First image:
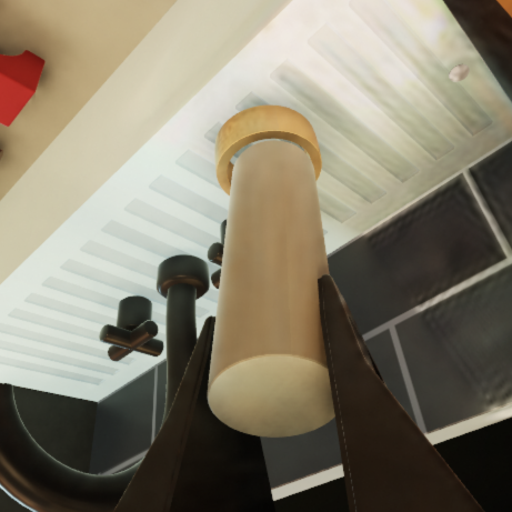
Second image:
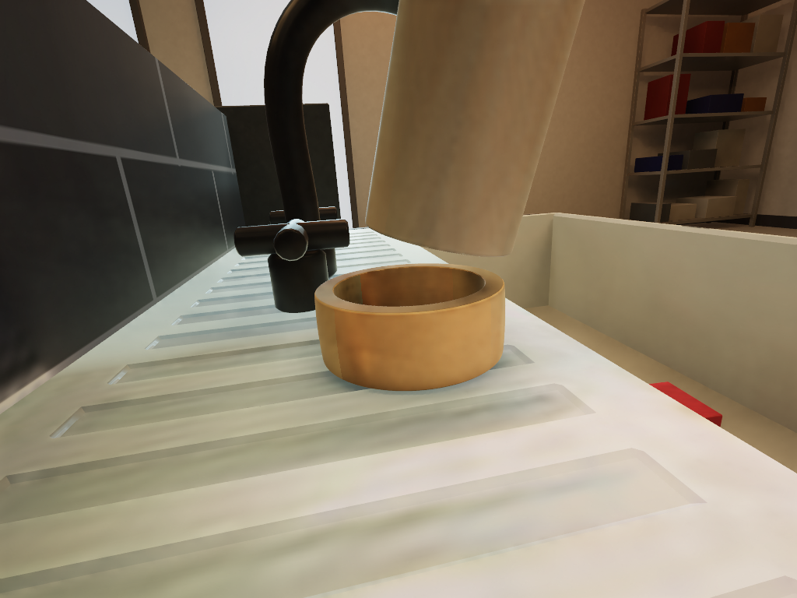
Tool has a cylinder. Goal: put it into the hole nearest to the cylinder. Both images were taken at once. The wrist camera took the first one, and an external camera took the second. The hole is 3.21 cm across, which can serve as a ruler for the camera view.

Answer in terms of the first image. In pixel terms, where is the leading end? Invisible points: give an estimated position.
(273, 176)
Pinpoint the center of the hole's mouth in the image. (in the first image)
(269, 171)
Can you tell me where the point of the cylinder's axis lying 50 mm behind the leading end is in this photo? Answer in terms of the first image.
(274, 273)
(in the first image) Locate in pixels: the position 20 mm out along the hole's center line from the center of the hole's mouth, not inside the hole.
(275, 211)
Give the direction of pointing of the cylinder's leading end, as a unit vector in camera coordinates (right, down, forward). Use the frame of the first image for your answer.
[-0.02, -0.56, 0.83]
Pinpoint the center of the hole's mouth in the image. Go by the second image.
(408, 282)
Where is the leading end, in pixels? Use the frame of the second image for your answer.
(437, 236)
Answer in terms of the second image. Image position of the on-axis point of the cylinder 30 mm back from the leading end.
(474, 67)
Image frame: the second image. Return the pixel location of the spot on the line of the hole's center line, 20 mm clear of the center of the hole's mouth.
(403, 187)
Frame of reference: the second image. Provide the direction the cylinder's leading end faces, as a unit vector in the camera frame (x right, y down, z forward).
[-0.18, 0.93, 0.32]
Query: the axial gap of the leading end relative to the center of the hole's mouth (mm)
10.2 mm
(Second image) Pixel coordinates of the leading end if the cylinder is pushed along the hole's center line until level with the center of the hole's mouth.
(439, 286)
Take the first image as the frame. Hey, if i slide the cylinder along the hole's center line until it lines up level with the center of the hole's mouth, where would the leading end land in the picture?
(270, 156)
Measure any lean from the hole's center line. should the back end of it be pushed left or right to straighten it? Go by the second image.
left
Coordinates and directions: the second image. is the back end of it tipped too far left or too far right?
right
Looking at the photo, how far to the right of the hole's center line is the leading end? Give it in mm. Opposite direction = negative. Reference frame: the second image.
6.4
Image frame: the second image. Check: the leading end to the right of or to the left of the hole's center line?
Right
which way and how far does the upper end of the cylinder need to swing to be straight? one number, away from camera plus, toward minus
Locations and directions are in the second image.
+2°
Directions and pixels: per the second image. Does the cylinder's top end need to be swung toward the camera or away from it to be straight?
The top end needs to be swung away from the camera.
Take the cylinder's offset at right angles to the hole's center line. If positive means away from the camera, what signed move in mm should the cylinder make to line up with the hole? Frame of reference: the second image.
+4.2 mm
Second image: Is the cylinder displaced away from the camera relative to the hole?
No
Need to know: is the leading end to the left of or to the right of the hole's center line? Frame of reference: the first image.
Right
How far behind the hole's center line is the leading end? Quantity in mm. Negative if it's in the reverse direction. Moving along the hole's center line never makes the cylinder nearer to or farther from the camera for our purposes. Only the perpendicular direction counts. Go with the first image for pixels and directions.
-7.6
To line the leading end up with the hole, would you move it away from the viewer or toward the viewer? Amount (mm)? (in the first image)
Away, 7.6 mm
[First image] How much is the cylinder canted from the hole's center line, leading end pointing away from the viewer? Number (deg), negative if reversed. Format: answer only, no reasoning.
14
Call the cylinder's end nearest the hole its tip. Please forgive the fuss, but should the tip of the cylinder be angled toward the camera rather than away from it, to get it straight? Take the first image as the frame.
Yes
